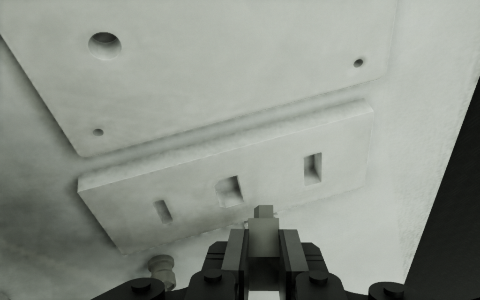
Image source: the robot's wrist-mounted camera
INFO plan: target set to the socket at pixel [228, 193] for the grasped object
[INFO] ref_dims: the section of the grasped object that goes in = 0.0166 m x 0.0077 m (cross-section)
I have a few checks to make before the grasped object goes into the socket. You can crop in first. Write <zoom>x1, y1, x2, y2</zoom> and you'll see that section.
<zoom>180, 130, 320, 270</zoom>
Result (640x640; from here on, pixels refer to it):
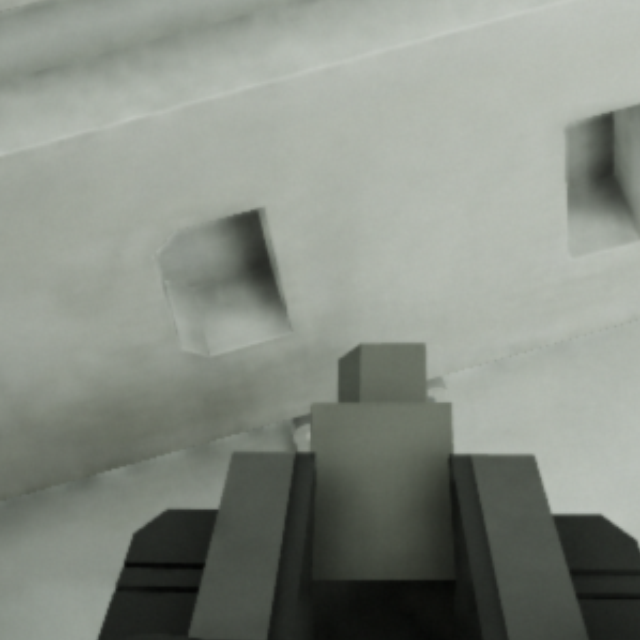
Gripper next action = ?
Tilt the grasped object's back end 14° to the right and 11° further from the camera, pivoting on its leading end. Twist it 6° anticlockwise, as seen from its back end. Move the grasped object 10.8 mm to the left and 6.4 mm nearer to the camera. Then push it straight in.
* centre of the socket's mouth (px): (223, 289)
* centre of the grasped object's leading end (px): (383, 406)
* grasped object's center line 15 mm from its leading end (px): (383, 541)
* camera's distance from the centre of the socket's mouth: 17.9 cm
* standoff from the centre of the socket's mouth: 13.1 mm
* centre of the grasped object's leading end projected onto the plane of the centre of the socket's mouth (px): (345, 293)
